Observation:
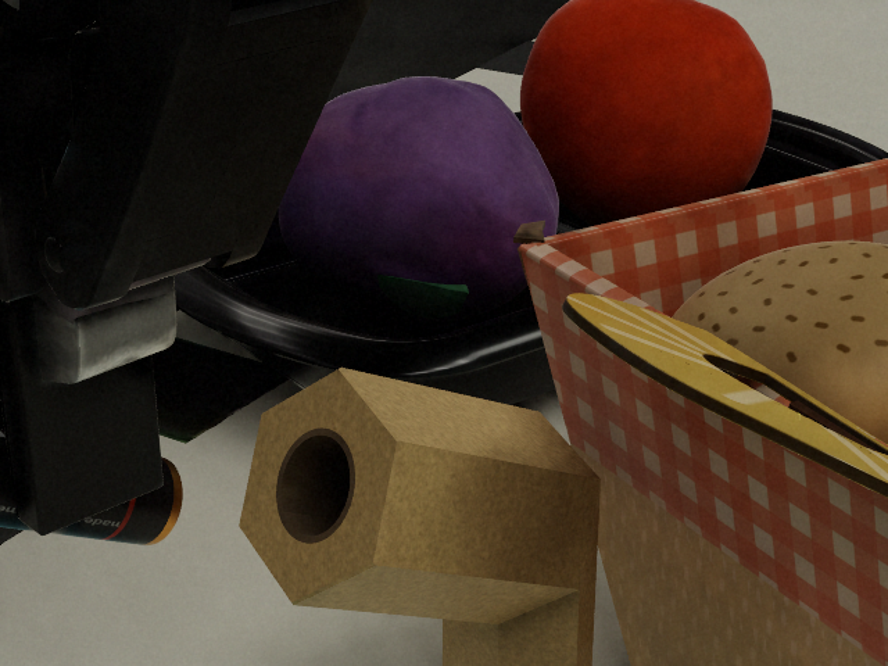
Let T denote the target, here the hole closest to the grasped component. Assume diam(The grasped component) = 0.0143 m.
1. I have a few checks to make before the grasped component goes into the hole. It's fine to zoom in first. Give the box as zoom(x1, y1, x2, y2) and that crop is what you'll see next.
zoom(60, 330, 390, 660)
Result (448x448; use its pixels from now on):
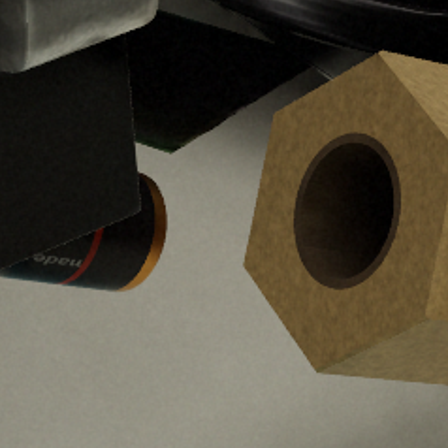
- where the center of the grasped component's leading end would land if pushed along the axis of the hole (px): [323, 258]
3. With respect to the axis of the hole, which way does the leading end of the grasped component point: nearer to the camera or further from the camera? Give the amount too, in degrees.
0°
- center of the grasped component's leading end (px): [133, 232]
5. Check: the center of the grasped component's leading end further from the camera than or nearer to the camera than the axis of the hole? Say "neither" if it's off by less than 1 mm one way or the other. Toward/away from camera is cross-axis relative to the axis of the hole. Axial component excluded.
further
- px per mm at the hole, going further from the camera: 5.4
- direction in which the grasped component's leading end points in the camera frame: [0.68, 0.19, 0.71]
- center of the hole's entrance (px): [346, 210]
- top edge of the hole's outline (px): [356, 142]
